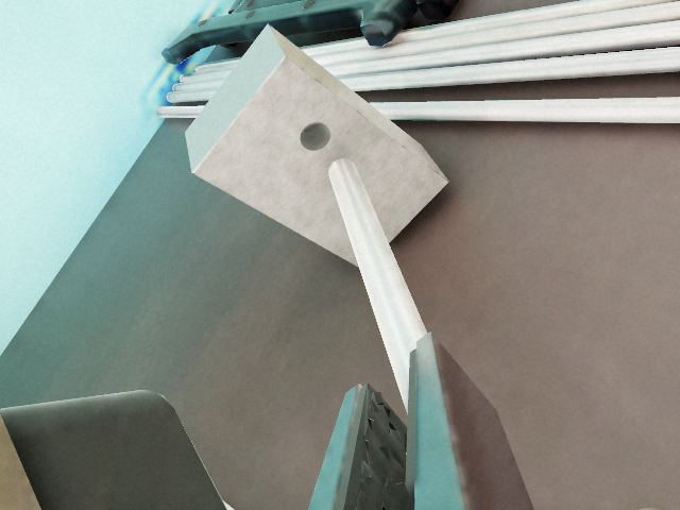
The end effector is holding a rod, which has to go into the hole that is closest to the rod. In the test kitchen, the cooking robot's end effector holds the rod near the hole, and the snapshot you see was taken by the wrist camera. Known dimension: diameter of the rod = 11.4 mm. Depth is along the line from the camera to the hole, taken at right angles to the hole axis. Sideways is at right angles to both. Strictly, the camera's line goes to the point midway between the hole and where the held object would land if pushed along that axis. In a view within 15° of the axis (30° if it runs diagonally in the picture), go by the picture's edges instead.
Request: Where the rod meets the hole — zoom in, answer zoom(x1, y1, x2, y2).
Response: zoom(280, 110, 420, 250)
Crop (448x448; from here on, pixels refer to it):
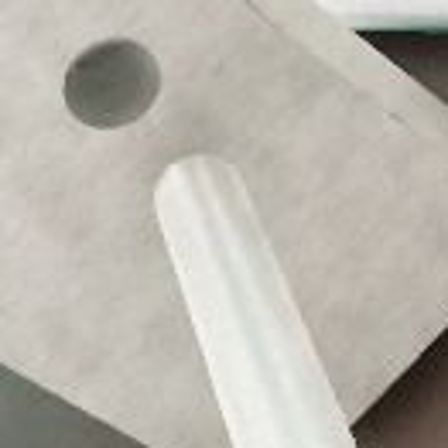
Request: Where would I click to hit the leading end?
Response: [198, 195]
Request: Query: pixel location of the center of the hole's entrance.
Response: [112, 84]
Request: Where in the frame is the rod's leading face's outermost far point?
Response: [217, 232]
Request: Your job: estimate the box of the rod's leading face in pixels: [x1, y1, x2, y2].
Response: [154, 154, 242, 236]
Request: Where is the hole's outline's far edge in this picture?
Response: [132, 122]
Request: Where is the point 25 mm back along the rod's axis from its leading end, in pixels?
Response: [230, 279]
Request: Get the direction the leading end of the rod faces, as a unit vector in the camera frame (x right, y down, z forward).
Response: [-0.15, -0.51, 0.85]
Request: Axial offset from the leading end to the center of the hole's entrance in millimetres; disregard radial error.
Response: 16.0 mm
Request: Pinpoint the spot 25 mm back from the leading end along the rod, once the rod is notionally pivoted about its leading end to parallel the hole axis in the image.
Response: [255, 302]
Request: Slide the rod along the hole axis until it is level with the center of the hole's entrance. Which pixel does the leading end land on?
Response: [166, 135]
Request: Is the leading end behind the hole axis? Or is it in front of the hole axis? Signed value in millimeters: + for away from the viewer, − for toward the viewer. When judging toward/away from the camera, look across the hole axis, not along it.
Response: +10.8
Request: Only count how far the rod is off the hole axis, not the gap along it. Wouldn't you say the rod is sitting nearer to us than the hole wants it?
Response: No
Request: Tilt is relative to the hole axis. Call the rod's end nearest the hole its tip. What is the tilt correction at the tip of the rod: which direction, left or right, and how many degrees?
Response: Left, 3°
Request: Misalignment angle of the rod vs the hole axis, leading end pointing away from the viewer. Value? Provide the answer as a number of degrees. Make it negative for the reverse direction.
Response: +10
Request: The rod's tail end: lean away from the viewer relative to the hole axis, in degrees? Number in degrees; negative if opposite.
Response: -10
